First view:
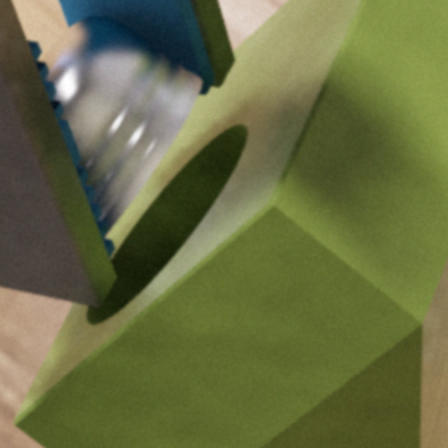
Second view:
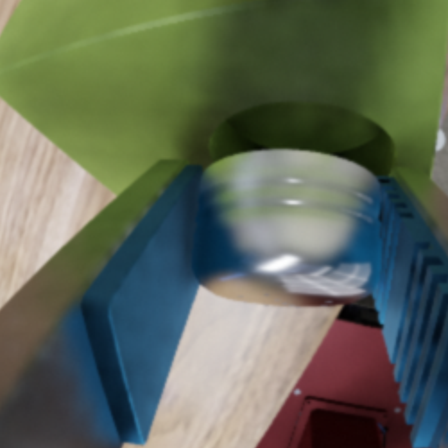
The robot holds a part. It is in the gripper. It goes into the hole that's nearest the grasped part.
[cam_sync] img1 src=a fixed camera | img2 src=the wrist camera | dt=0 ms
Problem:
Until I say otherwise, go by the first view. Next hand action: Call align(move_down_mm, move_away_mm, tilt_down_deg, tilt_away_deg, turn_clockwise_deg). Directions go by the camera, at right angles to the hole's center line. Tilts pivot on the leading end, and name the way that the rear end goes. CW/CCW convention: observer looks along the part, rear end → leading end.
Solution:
align(3.5, 1.8, -3, -4, 0)
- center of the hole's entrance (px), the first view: (166, 223)
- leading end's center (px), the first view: (137, 170)
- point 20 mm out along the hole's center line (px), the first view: (63, 142)
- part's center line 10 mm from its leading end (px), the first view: (82, 132)
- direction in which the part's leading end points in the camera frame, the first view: [0.80, 0.56, 0.21]
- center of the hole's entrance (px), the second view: (302, 159)
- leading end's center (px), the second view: (290, 190)
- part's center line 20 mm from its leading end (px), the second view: (284, 297)
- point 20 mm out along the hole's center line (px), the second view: (296, 253)
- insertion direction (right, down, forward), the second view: [0.07, -0.93, 0.35]
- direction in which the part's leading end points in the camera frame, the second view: [0.05, -0.96, 0.27]
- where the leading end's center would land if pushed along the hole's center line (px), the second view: (293, 149)
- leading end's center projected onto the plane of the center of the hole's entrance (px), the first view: (182, 206)
